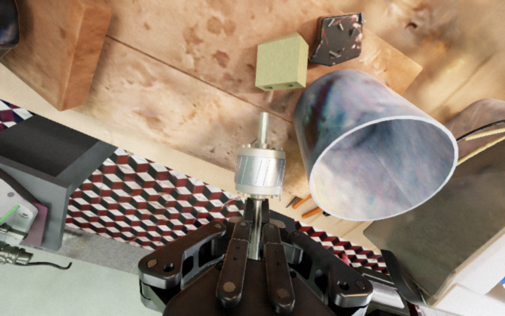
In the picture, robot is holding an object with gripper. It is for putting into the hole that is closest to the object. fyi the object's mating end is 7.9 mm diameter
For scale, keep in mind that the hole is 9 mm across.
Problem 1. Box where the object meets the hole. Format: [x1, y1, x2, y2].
[200, 60, 300, 160]
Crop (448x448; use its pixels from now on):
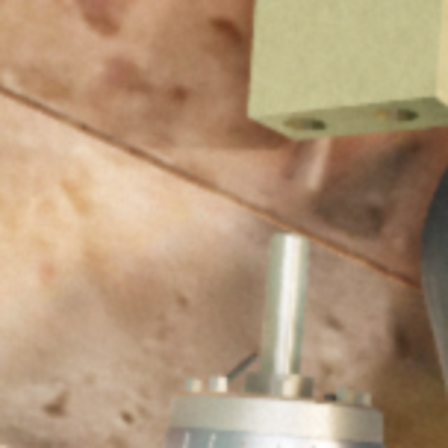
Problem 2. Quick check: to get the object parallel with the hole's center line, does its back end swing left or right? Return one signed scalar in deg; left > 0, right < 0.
-1
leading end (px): (290, 237)
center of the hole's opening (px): (305, 124)
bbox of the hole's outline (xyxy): [282, 118, 328, 130]
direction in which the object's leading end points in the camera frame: [0.08, -1.00, 0.01]
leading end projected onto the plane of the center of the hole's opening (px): (298, 122)
